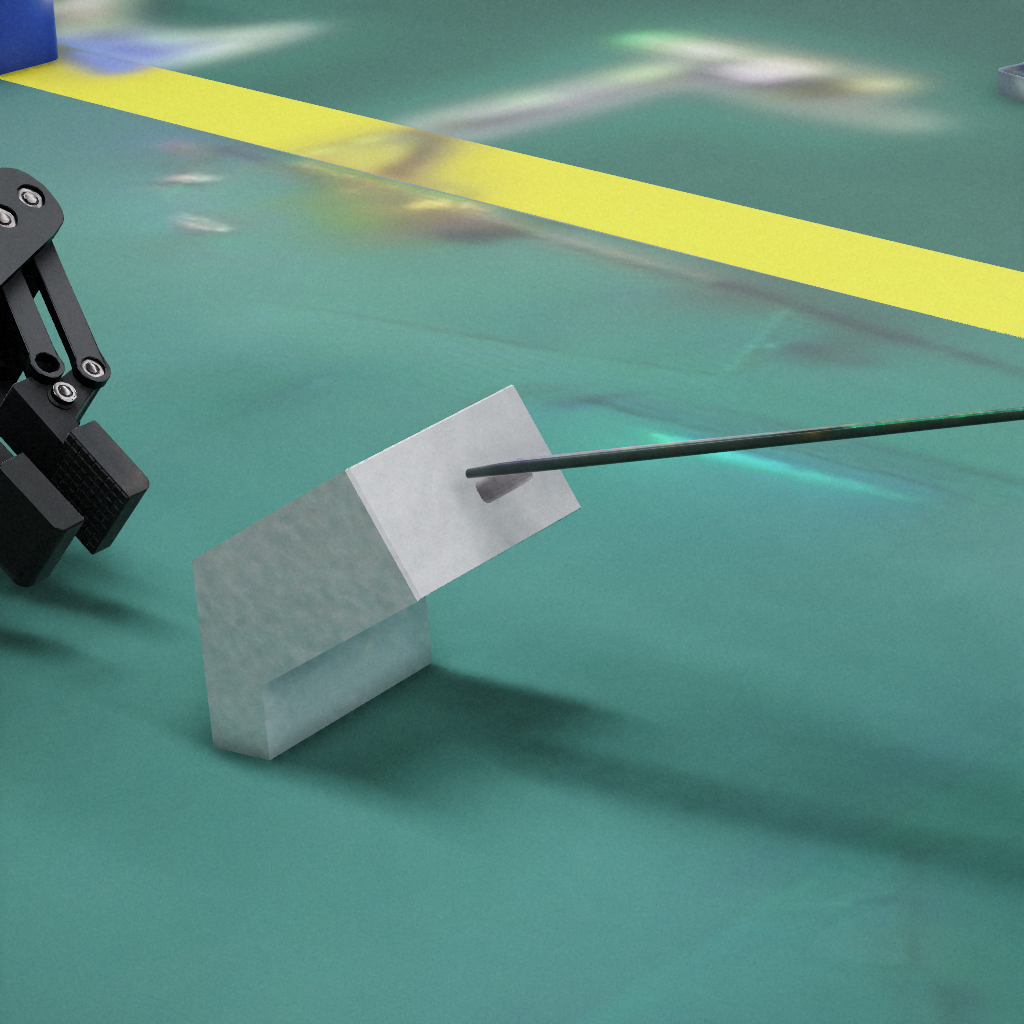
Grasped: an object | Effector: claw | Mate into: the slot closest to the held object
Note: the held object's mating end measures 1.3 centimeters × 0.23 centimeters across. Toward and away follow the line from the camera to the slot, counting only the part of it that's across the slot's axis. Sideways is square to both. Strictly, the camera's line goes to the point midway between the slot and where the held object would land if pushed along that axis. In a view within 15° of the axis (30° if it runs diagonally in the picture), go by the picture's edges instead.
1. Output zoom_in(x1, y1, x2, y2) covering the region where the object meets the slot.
zoom_in(320, 130, 720, 530)
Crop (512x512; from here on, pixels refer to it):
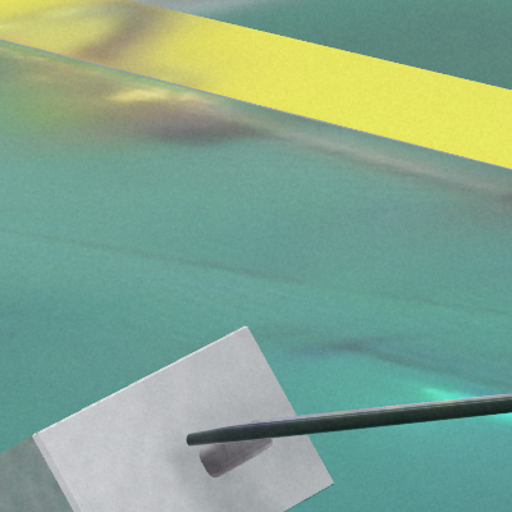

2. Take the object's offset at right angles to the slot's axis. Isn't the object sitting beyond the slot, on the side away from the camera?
No

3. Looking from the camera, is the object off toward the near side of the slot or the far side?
Near side

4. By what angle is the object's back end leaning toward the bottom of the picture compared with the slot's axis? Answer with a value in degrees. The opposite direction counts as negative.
19

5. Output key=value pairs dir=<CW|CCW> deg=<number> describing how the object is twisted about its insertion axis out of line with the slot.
dir=CW deg=12

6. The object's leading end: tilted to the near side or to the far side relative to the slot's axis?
Near side

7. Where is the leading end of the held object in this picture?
(206, 436)

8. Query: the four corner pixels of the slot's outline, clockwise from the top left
(195, 451), (259, 417), (275, 445), (211, 480)

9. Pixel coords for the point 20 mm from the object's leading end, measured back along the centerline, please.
(329, 423)

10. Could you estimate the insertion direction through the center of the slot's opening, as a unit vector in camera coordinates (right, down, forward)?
[-0.66, 0.36, 0.66]

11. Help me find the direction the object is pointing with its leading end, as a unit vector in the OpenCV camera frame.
[-0.82, 0.08, 0.56]

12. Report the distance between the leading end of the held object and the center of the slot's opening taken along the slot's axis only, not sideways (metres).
0.0051

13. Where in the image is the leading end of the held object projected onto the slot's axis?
(260, 435)

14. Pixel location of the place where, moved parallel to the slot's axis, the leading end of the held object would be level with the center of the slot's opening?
(182, 450)
